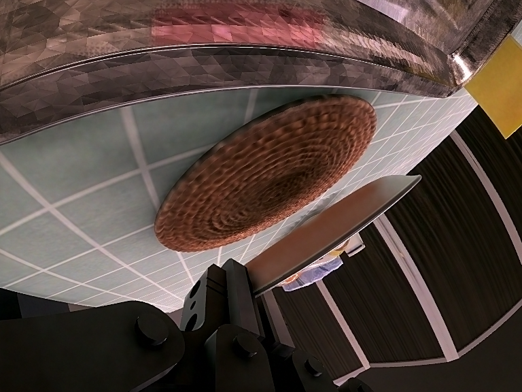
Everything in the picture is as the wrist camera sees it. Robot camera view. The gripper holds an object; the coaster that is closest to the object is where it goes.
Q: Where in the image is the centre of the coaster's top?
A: (279, 194)

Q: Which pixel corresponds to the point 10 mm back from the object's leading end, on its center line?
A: (312, 251)

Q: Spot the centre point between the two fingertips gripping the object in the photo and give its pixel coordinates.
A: (232, 296)

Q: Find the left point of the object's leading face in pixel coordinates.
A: (222, 286)

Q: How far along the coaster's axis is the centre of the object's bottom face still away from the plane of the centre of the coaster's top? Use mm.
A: 32.4 mm

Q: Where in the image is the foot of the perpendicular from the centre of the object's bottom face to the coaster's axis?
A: (305, 237)

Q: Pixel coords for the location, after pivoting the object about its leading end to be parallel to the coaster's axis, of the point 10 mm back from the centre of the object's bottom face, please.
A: (311, 252)

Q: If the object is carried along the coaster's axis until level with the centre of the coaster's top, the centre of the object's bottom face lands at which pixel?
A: (273, 189)

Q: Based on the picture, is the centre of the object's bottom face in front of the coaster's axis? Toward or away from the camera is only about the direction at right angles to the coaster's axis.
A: yes

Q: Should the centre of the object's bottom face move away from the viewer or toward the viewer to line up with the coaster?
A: away

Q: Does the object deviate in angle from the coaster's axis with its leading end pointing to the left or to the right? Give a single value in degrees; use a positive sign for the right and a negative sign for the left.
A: -3

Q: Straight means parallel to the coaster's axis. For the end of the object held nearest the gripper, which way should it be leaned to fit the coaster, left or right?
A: left

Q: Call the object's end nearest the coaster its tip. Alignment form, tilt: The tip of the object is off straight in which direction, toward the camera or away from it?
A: The tip is off straight by 2° toward the camera.

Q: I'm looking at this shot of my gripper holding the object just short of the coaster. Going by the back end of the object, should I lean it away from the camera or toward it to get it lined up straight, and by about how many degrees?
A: Toward the camera, 2°

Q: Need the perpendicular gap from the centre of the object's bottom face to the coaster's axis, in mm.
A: 14.2
